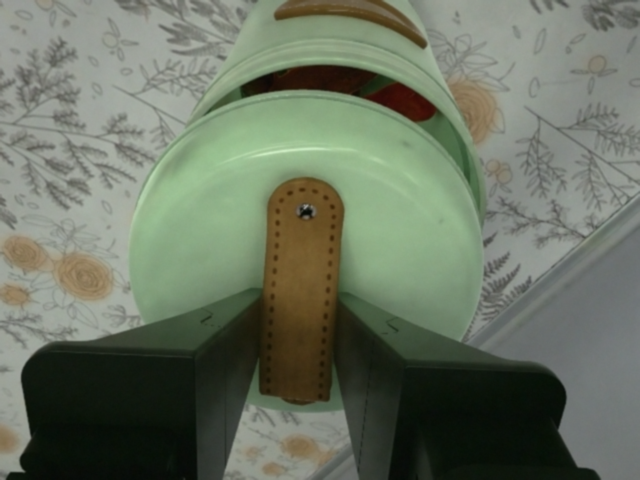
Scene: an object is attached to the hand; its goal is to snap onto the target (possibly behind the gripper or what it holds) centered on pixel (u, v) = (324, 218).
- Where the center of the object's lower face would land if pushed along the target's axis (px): (308, 245)
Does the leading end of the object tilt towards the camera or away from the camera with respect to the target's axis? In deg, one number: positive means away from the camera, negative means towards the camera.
-1
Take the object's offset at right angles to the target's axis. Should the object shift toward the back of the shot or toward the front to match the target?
Toward the front
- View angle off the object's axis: 35 degrees
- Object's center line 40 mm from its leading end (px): (300, 338)
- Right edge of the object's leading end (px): (476, 266)
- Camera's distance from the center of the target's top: 19.6 cm
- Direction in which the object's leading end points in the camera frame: [0.02, -0.55, 0.83]
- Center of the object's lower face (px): (307, 254)
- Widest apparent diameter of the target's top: 320 px
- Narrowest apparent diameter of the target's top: 279 px
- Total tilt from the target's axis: 1 degree
